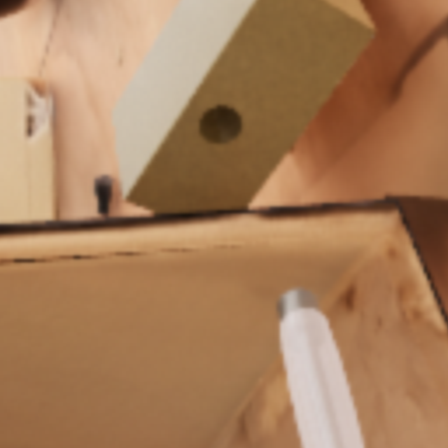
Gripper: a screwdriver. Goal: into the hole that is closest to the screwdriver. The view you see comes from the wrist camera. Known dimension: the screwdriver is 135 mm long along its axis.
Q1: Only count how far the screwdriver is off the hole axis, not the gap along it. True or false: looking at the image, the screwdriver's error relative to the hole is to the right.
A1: True

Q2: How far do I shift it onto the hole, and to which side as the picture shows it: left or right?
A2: 5.8 mm to the left
